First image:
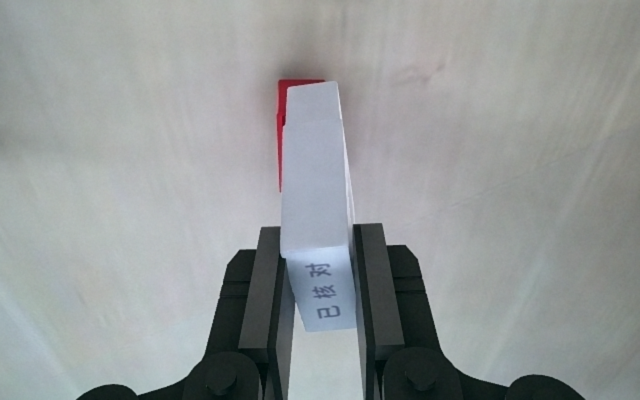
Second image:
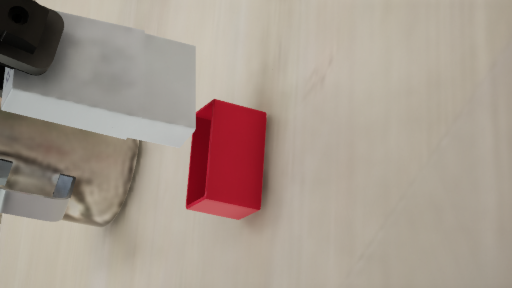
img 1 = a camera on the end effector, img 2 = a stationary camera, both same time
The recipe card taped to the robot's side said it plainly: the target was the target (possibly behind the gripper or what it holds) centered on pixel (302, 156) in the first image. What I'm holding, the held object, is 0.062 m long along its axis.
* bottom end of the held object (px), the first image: [320, 130]
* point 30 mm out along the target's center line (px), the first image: [304, 217]
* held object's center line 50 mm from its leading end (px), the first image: [323, 253]
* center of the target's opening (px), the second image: [199, 153]
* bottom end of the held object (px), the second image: [187, 96]
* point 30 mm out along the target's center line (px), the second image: [119, 135]
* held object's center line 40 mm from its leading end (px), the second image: [76, 71]
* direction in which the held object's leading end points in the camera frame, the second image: [0.89, 0.19, 0.41]
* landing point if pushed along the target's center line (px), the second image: [210, 102]
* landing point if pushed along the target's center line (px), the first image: [319, 114]
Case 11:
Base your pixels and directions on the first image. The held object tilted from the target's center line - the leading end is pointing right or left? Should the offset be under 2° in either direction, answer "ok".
ok
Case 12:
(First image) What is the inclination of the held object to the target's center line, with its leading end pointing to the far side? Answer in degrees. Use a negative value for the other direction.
-1
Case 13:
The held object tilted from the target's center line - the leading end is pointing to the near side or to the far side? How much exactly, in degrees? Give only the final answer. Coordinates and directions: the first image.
near side, 1°
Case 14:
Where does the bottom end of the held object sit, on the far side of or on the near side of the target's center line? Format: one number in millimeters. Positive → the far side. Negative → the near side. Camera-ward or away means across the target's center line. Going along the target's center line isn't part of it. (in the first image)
-17.6
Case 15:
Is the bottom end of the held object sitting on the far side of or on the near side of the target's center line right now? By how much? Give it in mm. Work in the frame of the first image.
near side, 17.6 mm
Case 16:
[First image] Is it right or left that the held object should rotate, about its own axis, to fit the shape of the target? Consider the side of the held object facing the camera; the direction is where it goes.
right
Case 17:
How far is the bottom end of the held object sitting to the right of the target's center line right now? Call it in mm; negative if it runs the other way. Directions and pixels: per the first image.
6.1
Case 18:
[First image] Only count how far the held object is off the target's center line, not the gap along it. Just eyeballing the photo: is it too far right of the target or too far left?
It's too far right.
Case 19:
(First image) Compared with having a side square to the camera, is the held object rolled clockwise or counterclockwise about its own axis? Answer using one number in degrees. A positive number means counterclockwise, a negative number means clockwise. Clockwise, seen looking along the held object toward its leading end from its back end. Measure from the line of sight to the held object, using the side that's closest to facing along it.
7
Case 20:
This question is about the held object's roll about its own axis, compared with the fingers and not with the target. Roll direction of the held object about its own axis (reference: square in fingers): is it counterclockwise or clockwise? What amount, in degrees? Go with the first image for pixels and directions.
counterclockwise, 6°
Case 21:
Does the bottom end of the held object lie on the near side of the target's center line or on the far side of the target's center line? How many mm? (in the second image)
far side, 2.0 mm
